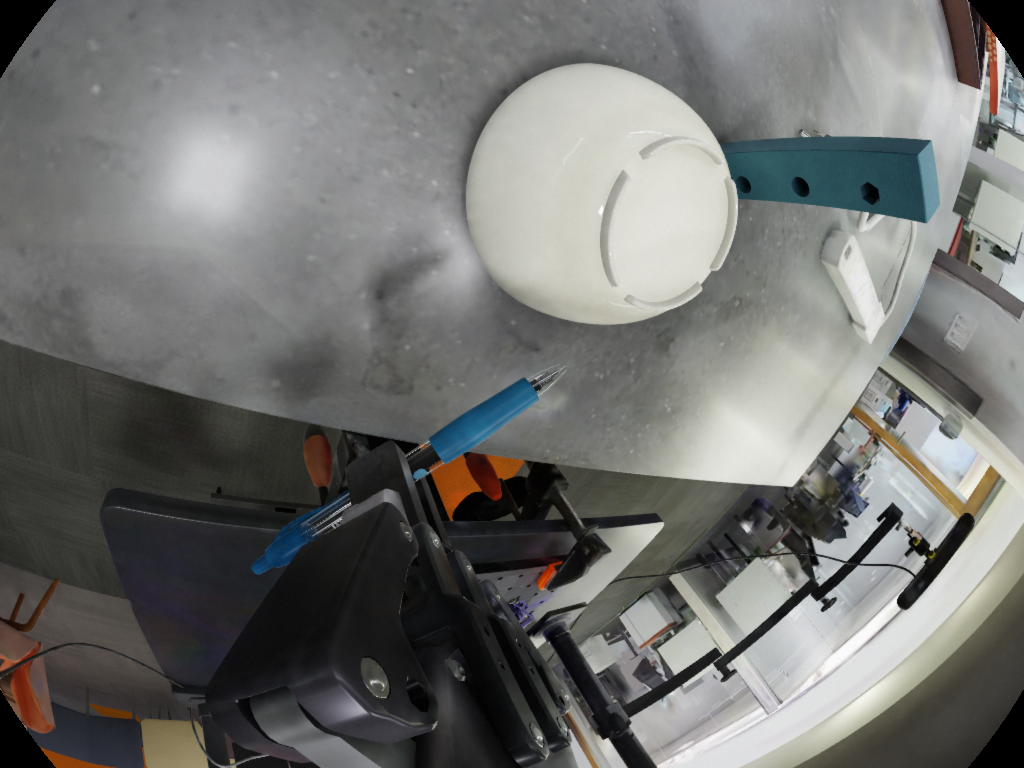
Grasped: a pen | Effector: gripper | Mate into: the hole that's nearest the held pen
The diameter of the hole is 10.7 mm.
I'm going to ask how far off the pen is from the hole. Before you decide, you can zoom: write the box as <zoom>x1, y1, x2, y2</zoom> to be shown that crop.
<zoom>360, 60, 840, 540</zoom>
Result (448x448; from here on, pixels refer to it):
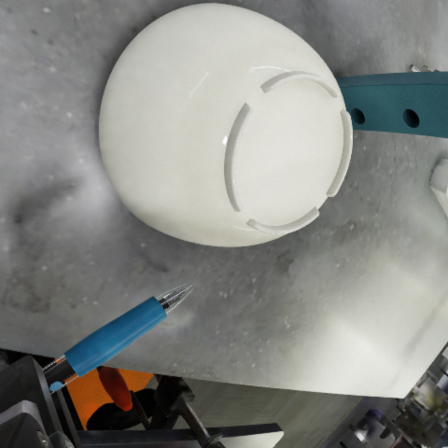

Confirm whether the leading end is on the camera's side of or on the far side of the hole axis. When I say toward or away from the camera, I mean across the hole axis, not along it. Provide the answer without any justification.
far side

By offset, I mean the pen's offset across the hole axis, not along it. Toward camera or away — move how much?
4.0 mm toward the camera.

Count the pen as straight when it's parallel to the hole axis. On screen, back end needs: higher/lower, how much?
Lower, 2°

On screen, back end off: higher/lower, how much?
Higher, 2°

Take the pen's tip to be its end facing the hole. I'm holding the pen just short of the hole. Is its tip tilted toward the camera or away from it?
Away from the camera.

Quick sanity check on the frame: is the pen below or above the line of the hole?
Below

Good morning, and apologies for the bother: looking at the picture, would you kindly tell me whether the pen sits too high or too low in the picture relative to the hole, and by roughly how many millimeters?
Too low, by 3.0 mm

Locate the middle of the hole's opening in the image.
[411, 118]

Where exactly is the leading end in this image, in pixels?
[190, 286]

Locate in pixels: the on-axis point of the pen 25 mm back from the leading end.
[136, 322]

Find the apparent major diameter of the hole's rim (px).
21

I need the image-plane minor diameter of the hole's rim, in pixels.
14

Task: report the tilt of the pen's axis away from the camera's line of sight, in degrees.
74

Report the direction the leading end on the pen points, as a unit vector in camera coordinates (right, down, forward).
[0.83, -0.54, 0.15]

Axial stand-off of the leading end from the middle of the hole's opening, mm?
146.9 mm

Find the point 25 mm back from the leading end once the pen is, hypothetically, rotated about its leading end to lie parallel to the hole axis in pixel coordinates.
[137, 323]

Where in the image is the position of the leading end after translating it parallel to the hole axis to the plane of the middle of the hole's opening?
[410, 126]

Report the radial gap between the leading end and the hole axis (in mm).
5.0
